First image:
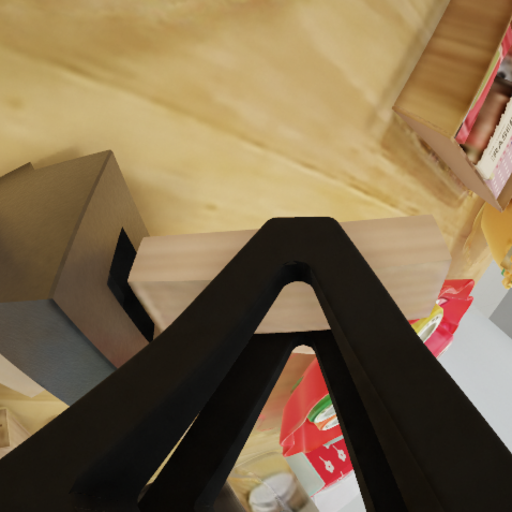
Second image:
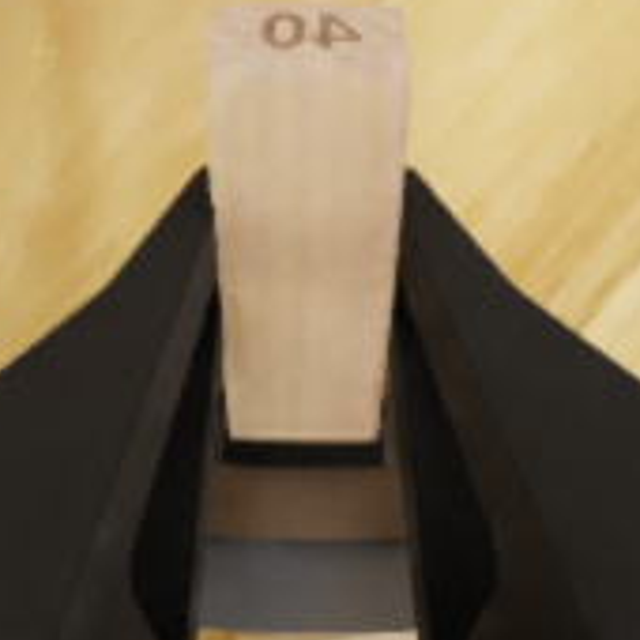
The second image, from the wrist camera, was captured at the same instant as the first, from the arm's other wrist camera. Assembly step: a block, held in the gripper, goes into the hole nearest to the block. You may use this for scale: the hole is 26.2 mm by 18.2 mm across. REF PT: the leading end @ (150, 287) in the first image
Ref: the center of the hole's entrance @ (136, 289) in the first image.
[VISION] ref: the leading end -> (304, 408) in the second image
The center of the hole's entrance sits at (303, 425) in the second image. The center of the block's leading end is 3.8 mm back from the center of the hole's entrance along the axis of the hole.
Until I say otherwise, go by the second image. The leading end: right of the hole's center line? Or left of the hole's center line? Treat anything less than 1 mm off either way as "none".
none

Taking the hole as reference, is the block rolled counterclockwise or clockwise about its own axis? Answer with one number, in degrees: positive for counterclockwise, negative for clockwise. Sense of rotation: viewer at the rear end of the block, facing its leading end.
0

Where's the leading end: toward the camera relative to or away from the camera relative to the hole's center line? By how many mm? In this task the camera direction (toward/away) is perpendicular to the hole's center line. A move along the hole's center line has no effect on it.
away, 0.1 mm

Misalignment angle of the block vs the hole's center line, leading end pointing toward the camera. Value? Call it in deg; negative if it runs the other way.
-8

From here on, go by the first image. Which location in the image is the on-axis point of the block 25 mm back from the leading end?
(253, 284)

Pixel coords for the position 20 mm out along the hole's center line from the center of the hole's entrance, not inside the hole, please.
(215, 278)

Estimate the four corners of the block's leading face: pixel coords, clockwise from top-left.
(142, 236), (170, 291), (160, 333), (125, 281)

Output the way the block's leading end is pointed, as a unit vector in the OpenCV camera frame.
[-0.99, 0.09, 0.13]

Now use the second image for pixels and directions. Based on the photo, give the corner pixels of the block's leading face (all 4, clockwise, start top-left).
(236, 374), (373, 376), (377, 443), (229, 441)

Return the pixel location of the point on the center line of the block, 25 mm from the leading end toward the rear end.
(305, 299)

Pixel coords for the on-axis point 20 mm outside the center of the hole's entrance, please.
(303, 331)

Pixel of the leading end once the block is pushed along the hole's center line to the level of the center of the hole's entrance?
(304, 425)

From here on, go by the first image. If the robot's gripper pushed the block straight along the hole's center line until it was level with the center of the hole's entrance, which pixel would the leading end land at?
(136, 289)
